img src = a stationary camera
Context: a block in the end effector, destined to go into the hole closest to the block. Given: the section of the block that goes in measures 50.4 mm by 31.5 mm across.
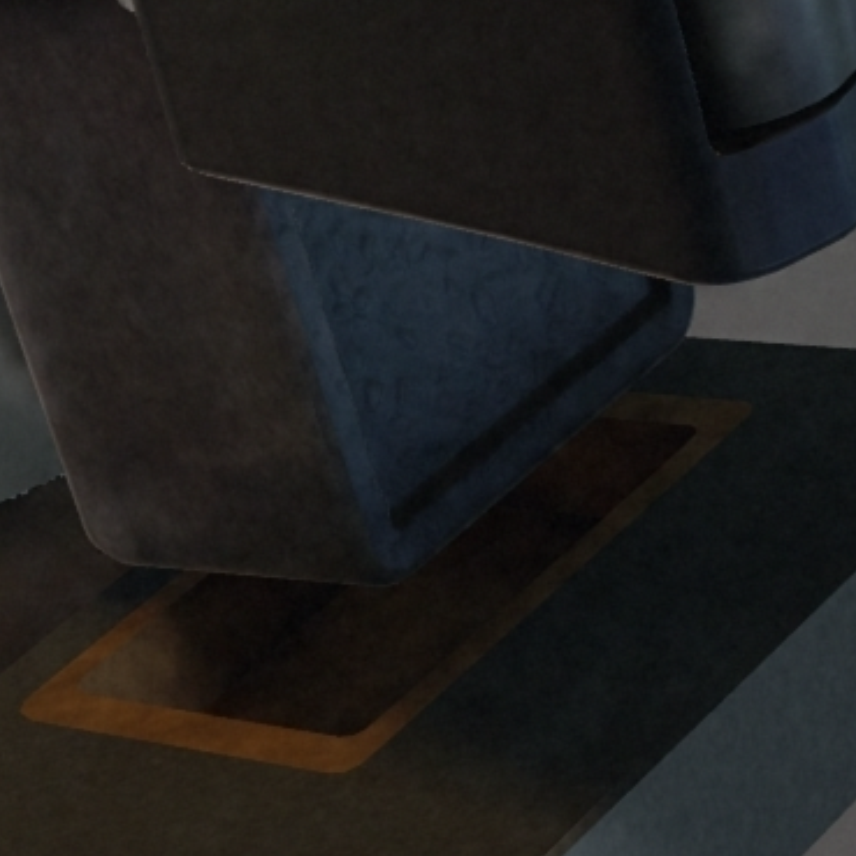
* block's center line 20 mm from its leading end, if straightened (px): x=346, y=246
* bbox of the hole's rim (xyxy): [66, 400, 706, 739]
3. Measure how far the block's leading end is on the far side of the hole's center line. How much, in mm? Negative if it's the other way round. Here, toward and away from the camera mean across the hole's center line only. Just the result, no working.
1.9
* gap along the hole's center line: 7.9 mm
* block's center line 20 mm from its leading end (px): x=345, y=243
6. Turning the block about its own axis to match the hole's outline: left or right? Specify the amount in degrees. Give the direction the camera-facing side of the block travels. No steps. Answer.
left, 1 deg
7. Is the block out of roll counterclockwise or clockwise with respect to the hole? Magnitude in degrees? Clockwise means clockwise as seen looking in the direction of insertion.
counterclockwise, 1 deg
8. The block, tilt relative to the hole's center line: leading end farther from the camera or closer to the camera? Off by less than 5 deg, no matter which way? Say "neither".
neither
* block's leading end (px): x=409, y=454
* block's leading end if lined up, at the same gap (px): x=365, y=477
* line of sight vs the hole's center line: 64 deg
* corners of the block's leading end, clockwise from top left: x=107, y=576, x=424, y=325, x=704, y=334, x=391, y=603
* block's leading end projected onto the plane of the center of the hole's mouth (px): x=433, y=533
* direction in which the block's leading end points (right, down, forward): [0.30, 0.89, 0.35]
